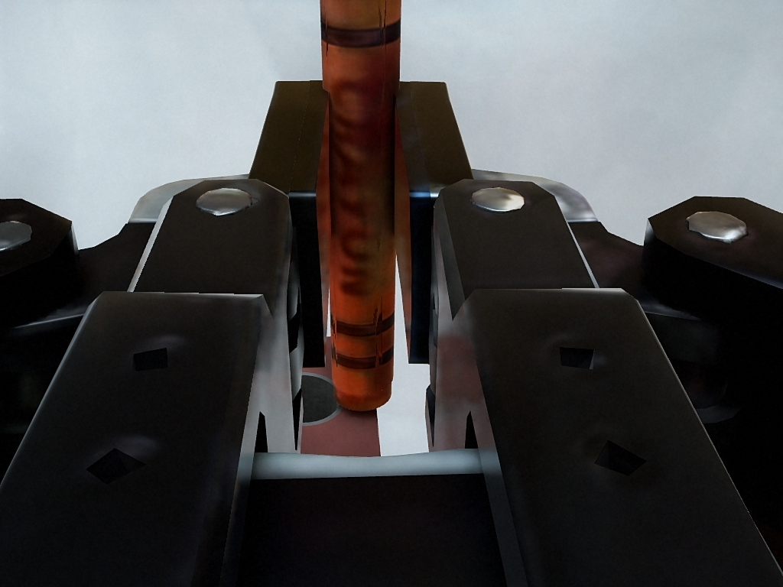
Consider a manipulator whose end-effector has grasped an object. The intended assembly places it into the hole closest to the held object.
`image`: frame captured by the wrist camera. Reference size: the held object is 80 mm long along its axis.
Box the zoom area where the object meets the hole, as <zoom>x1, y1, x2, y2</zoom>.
<zoom>200, 190, 500, 490</zoom>
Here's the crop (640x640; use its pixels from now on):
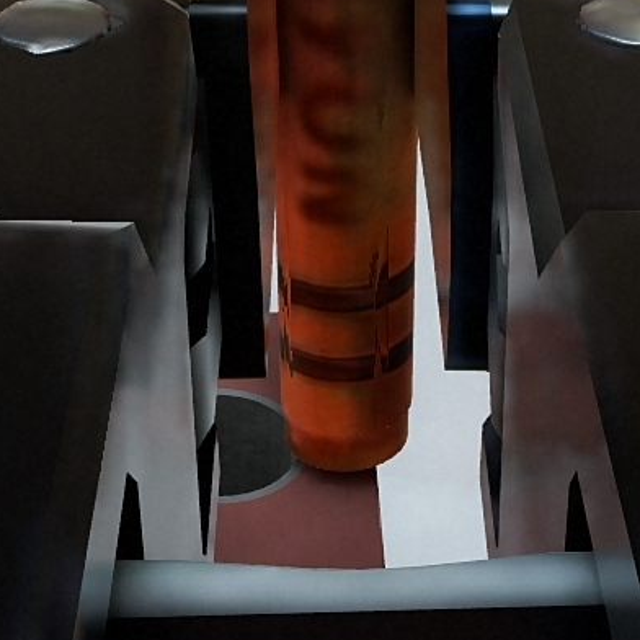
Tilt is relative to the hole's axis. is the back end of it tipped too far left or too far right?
left
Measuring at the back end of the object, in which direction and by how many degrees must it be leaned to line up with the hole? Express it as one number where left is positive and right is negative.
-4°
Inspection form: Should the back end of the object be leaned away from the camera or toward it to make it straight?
The back end should be leaned 7° toward the camera.
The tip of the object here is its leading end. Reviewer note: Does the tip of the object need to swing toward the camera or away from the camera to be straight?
The tip needs to swing 7° away from the camera.
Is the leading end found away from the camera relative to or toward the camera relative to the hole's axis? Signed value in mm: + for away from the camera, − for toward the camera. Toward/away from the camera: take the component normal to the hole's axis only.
+0.1
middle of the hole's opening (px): [218, 444]
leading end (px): [347, 441]
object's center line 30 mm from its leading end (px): [344, 116]
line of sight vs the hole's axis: 40°
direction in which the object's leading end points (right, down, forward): [-0.01, 0.81, 0.58]
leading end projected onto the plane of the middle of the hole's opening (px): [346, 449]
